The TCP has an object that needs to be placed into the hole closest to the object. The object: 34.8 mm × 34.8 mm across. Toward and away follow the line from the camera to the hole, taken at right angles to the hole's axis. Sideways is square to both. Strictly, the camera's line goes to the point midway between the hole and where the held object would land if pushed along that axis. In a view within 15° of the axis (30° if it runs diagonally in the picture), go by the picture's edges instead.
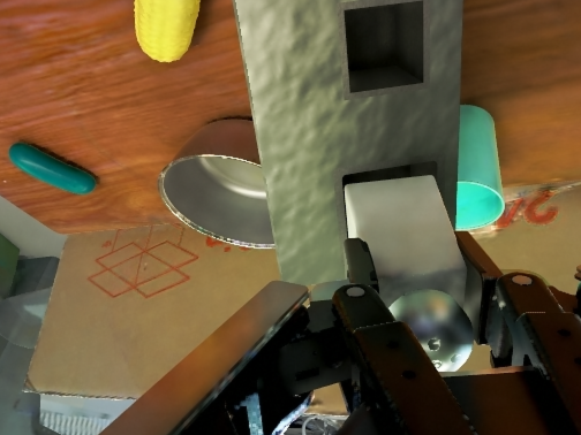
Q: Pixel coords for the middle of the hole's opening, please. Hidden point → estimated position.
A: [391, 211]

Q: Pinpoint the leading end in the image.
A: [390, 217]

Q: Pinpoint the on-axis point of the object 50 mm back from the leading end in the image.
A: [415, 296]

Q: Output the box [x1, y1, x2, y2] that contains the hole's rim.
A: [341, 160, 437, 259]

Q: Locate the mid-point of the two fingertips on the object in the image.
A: [405, 260]

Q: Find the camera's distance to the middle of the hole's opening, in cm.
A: 20.6 cm

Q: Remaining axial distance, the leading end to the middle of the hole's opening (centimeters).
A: 0.32 cm

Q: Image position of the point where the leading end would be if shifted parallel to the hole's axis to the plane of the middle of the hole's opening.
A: [387, 213]

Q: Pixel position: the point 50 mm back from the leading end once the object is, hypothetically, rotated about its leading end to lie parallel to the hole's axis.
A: [434, 287]

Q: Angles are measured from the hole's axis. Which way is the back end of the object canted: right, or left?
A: It's canted left.

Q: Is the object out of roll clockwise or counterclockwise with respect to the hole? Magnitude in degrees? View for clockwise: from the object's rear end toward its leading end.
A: 0°
